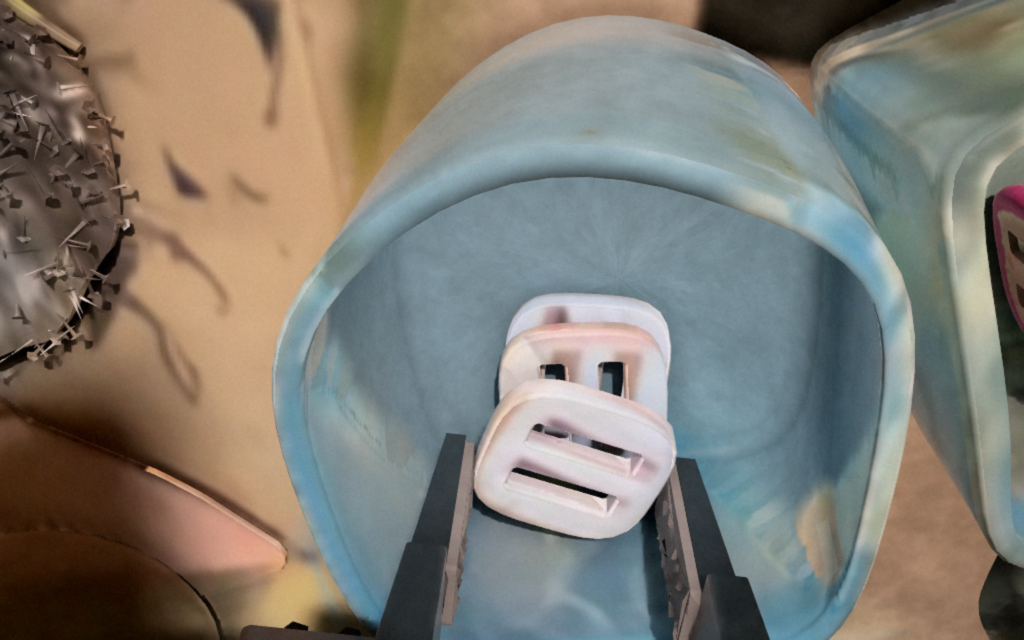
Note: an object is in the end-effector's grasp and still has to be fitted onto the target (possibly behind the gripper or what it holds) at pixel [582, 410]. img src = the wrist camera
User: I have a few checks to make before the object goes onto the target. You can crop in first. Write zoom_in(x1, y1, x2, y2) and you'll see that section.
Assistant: zoom_in(330, 260, 710, 640)
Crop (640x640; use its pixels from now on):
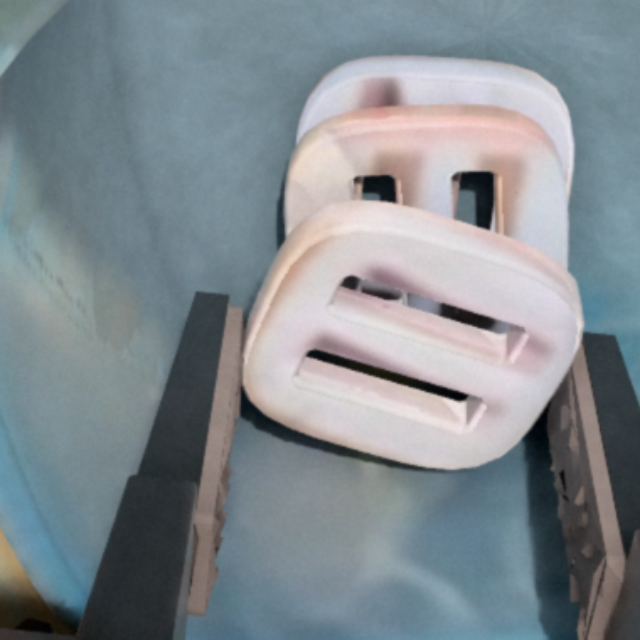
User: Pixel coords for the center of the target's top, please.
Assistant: (424, 252)
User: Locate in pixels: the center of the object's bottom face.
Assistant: (408, 325)
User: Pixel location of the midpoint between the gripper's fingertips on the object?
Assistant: (398, 367)
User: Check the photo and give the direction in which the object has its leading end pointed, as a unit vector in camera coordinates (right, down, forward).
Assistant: [0.06, -0.57, 0.82]
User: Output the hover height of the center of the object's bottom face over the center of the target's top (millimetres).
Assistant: 12.9
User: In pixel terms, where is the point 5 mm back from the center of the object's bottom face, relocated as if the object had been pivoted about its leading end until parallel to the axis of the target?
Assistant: (408, 349)
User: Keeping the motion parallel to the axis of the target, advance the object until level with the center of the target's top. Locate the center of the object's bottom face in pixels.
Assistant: (408, 267)
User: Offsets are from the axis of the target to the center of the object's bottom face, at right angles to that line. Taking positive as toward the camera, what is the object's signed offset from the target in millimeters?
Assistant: -2.4 mm
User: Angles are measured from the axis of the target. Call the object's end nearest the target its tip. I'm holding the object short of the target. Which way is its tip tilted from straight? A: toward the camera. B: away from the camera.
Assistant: A
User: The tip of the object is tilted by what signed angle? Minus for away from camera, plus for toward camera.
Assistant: +5°
